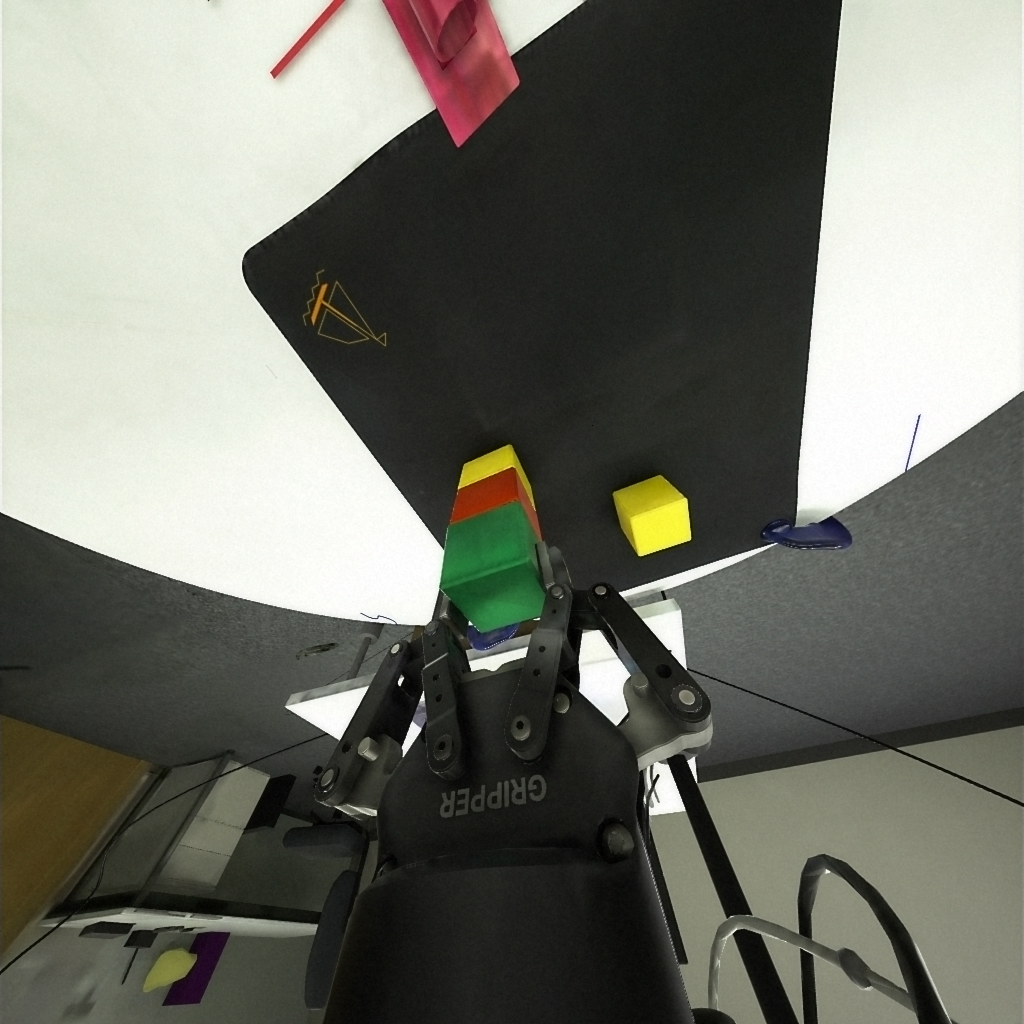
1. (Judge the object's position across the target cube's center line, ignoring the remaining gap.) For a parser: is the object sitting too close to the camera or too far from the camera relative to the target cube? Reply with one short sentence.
It is too close to the camera.

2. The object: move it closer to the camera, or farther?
Farther

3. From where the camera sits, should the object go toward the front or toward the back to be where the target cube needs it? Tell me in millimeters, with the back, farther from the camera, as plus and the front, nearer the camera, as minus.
+2.9 mm

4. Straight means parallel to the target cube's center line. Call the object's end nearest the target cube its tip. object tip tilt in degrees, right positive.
-2

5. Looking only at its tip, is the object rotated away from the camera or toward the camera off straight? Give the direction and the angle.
Toward the camera, 6°

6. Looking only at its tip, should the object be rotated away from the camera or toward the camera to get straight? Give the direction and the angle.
Away from the camera, 6°

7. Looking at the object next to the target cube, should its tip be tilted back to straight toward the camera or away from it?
Its tip should be tilted back away from the camera.
